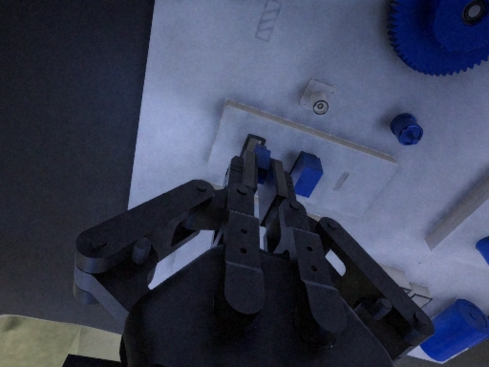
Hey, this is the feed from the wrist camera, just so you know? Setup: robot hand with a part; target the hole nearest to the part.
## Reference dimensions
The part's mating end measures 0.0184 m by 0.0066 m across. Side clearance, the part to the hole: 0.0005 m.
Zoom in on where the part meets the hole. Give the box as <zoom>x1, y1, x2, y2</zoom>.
<zoom>210, 100, 310, 200</zoom>
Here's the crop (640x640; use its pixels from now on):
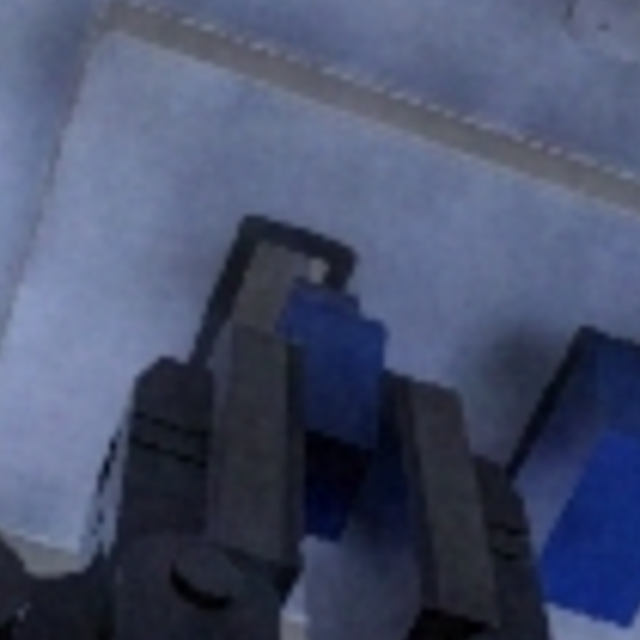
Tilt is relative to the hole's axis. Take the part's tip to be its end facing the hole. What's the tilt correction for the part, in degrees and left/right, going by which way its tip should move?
5° right
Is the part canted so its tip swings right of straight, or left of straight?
Left
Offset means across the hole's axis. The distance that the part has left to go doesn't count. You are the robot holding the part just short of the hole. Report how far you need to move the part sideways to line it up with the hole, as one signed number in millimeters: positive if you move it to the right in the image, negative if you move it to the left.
-3.6 mm
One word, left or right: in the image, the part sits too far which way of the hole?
right
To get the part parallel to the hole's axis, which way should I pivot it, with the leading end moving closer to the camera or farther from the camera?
Closer
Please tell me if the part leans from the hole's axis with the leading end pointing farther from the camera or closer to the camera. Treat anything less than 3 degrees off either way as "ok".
Farther
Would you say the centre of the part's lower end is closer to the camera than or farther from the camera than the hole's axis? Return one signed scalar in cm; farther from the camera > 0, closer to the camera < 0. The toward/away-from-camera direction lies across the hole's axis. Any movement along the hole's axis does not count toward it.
0.10
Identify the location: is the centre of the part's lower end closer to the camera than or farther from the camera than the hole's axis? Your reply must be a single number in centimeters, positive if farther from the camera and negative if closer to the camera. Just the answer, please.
0.10
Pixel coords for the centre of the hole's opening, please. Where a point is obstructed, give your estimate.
(262,331)
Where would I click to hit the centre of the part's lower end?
(295,368)
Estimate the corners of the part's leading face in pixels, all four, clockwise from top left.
(294,274), (358,294), (295,457), (234,439)
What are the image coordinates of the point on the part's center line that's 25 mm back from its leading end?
(309,478)
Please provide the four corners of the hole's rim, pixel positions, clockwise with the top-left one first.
(259,238), (331,263), (266,417), (198,395)
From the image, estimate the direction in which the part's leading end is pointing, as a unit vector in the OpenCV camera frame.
[-0.02, -0.46, 0.89]
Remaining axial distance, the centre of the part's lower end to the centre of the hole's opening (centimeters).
0.46 cm
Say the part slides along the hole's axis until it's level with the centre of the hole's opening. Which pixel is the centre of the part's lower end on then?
(297,343)
